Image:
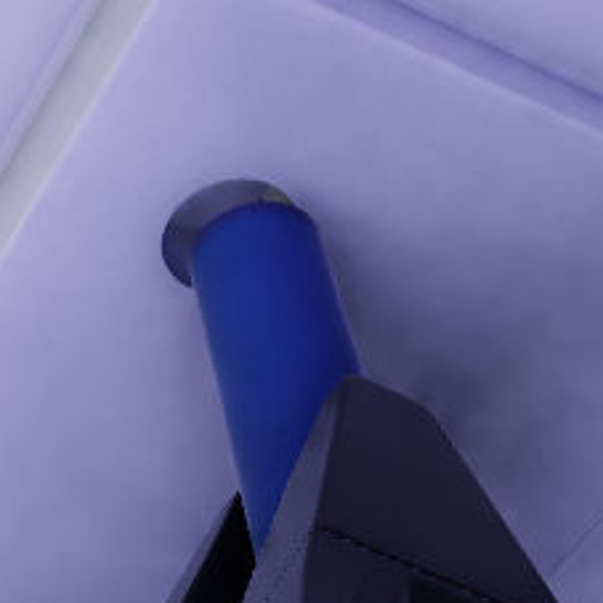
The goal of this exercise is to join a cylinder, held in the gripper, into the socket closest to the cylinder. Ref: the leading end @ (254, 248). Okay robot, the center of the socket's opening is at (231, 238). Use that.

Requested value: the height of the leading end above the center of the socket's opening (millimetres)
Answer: 2.6 mm
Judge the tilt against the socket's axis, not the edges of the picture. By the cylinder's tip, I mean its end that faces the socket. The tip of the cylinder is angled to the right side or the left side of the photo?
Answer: It is angled to the right side.
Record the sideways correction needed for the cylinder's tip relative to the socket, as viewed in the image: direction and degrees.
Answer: Left, 4°
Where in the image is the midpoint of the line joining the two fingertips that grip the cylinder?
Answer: (325, 441)
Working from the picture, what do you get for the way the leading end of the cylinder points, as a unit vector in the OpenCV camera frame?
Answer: [-0.18, -0.71, 0.68]
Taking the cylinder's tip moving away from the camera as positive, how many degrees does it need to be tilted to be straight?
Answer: 6°
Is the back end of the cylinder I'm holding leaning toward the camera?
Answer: No.
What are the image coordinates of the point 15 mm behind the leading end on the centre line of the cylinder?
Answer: (279, 342)
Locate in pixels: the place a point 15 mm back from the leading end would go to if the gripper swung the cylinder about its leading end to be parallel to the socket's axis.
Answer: (285, 329)
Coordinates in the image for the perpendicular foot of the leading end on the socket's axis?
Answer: (236, 251)
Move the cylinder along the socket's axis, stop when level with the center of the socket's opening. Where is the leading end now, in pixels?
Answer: (249, 235)
